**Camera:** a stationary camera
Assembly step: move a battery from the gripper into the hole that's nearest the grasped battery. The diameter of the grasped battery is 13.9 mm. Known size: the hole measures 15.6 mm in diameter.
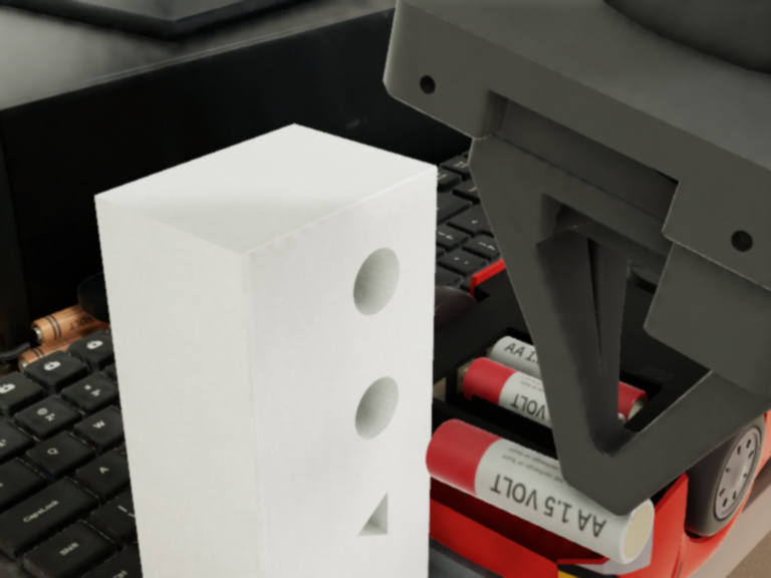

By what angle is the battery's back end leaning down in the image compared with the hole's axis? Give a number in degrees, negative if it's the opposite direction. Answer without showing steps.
-1.7
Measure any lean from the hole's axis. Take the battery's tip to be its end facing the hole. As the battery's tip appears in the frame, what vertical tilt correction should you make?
Tip tilted up
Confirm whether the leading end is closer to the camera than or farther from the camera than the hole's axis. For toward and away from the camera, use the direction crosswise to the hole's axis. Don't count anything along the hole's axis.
Closer
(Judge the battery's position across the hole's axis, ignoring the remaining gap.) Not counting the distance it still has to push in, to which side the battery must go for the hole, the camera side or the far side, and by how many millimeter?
To the far side, 0.7 mm.
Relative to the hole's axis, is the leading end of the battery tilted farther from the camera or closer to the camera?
Farther
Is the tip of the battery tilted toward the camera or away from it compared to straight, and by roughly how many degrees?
Away from the camera, 2.3°
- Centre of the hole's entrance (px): (377, 408)
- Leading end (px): (439, 445)
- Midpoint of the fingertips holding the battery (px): (595, 496)
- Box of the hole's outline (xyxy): [355, 376, 398, 439]
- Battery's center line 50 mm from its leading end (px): (638, 532)
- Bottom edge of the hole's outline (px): (363, 438)
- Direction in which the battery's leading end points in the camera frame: [-0.76, -0.26, 0.60]
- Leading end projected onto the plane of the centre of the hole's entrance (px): (372, 414)
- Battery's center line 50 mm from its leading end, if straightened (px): (638, 540)
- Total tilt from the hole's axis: 2.8°
